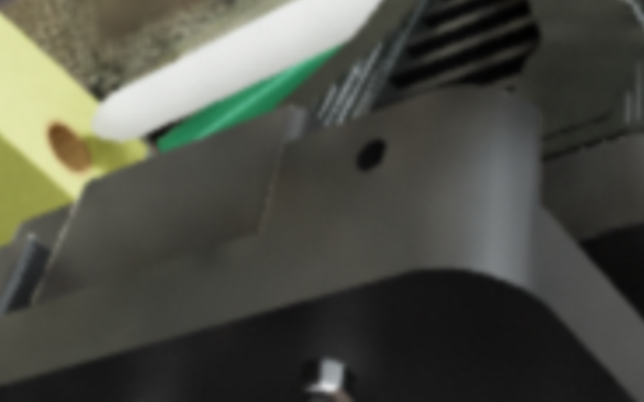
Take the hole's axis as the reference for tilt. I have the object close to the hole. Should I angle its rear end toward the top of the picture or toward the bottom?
Top
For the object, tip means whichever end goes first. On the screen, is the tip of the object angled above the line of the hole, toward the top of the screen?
Yes
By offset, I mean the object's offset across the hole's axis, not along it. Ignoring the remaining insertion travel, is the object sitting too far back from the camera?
Yes.
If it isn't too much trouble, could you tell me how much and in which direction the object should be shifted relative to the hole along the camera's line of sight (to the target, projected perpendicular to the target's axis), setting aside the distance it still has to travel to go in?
1.6 mm toward the camera
